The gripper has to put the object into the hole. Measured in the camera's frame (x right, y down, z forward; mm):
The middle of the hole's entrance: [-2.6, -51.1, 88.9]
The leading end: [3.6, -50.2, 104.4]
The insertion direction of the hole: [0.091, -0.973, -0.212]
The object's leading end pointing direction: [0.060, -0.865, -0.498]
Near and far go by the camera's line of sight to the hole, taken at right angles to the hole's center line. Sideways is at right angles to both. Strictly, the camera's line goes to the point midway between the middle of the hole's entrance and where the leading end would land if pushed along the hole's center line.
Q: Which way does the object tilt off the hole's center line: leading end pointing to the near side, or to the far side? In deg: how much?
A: near side, 18°
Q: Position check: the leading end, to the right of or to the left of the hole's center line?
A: right
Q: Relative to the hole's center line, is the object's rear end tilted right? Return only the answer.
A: yes
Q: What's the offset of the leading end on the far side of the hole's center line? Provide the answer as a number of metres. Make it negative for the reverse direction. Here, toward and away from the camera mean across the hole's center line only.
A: +0.015
